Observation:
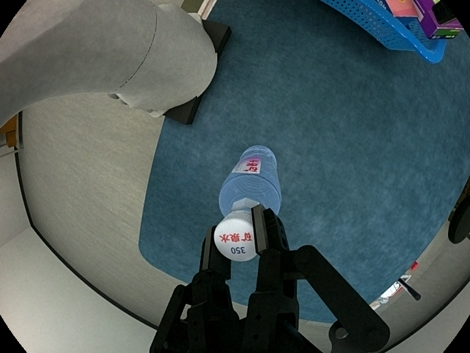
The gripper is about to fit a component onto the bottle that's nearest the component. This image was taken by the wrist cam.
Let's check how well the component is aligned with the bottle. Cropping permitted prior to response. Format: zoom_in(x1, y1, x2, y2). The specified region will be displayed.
zoom_in(180, 190, 280, 290)
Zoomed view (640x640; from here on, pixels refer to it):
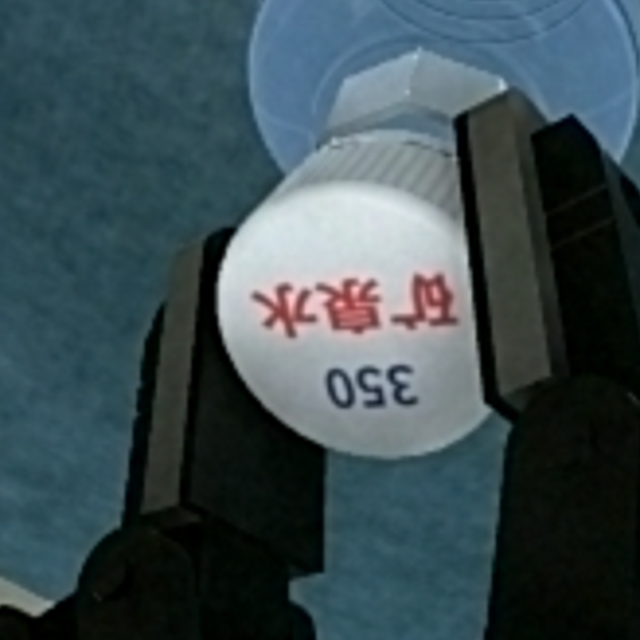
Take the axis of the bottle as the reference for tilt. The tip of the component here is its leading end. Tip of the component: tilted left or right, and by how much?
Right by 10°
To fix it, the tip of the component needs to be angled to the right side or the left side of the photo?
It needs to be angled to the left side.
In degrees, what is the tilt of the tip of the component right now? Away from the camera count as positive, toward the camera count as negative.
+9°
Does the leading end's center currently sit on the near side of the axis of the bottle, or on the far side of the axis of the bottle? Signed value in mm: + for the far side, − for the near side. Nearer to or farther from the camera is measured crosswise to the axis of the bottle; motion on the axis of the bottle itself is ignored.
5
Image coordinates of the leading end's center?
(402, 264)
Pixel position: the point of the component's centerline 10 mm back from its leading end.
(377, 302)
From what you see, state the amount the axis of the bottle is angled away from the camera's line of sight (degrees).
34
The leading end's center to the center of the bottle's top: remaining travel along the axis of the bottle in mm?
6 mm
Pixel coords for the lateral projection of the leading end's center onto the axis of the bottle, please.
(406, 232)
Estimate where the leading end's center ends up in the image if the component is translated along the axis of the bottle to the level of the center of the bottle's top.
(409, 236)
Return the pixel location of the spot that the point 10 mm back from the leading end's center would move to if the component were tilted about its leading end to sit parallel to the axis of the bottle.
(389, 318)
